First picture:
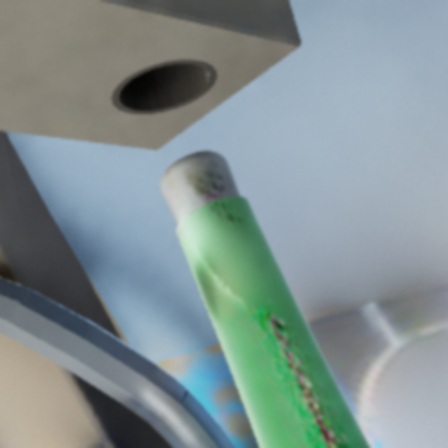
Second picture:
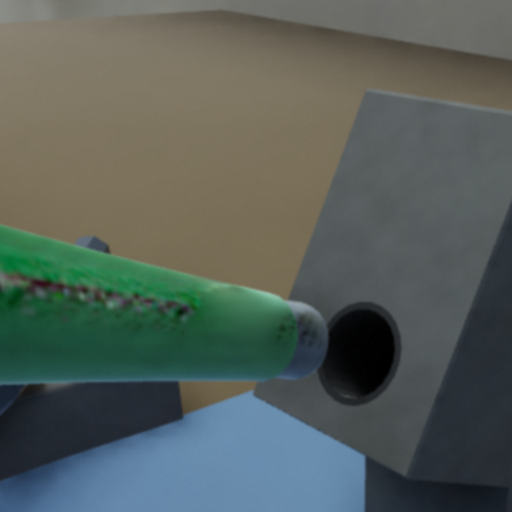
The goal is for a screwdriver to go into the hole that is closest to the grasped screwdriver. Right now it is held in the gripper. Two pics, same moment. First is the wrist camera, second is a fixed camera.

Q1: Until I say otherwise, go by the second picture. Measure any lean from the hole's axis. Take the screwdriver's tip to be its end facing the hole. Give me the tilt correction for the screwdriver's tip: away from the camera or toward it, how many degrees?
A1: Toward the camera, 6.0°
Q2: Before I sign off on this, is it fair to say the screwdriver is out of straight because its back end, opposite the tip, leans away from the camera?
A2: No
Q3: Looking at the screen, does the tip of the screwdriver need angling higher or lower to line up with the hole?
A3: Lower
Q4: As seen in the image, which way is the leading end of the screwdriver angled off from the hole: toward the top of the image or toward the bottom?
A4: top
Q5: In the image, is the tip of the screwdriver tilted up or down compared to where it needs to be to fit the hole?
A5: up
